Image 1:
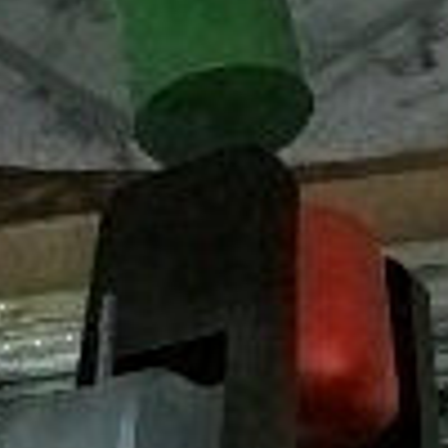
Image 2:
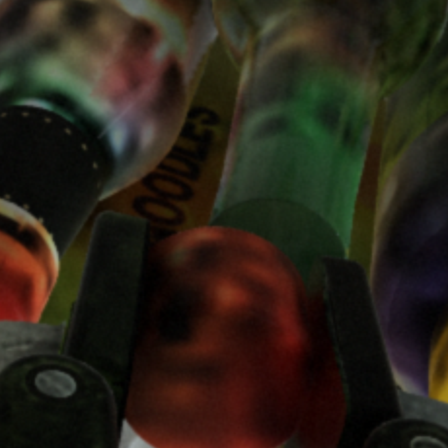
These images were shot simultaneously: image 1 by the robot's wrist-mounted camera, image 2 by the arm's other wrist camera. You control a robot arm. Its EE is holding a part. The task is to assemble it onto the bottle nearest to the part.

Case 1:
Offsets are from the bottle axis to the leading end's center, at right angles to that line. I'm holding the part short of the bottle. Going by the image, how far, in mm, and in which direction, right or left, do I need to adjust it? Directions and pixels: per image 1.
2 mm, left

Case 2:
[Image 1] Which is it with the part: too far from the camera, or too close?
Too far from the camera, 6 mm.

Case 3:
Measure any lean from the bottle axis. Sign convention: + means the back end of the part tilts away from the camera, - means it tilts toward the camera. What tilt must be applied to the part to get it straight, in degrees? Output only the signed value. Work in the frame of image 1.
+3

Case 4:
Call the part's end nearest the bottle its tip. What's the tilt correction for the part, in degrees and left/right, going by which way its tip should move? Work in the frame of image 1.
9° left

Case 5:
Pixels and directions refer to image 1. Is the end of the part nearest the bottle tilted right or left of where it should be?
right

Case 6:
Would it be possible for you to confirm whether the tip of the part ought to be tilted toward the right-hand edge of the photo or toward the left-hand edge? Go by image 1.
It ought to be tilted toward the left-hand edge.
